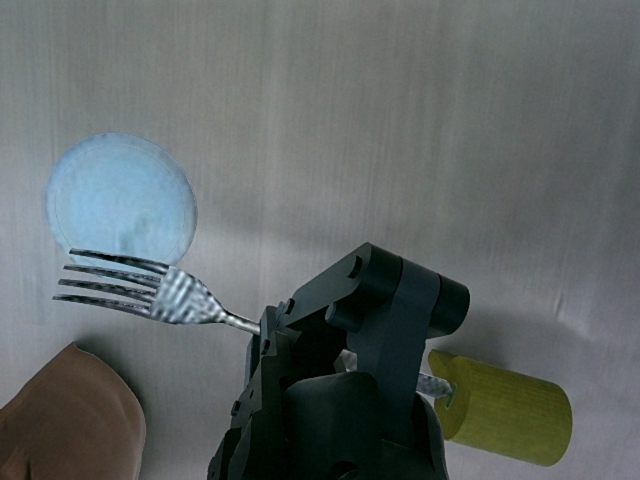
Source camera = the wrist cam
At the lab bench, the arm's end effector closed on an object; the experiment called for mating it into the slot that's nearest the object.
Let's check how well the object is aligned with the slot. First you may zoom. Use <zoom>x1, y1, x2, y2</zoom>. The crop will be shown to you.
<zoom>390, 330, 490, 430</zoom>
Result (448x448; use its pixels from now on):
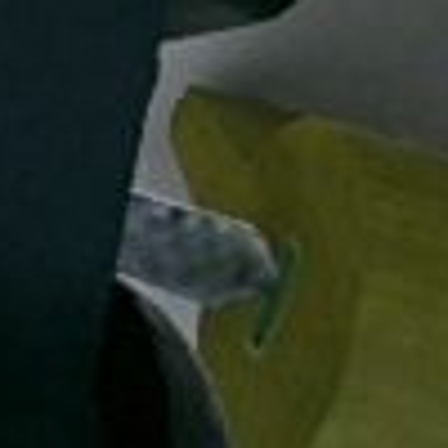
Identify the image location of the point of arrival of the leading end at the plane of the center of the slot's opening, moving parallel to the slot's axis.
(290, 287)
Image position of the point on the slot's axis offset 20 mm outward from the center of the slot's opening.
(97, 250)
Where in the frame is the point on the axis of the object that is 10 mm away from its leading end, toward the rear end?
(192, 255)
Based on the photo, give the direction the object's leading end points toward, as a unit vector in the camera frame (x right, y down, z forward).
[0.88, 0.37, 0.29]
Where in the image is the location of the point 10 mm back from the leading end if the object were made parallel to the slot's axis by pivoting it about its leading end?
(181, 256)
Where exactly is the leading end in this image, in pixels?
(270, 281)
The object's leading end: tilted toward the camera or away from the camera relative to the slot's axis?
Away
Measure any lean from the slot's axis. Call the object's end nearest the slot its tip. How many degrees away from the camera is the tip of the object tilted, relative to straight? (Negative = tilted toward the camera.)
13°
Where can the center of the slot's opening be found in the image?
(274, 299)
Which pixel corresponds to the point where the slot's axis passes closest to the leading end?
(253, 293)
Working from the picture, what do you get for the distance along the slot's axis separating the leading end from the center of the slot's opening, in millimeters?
2
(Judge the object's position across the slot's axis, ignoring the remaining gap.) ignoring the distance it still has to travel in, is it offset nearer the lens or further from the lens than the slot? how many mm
nearer the lens, 3 mm
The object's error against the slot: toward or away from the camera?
Toward
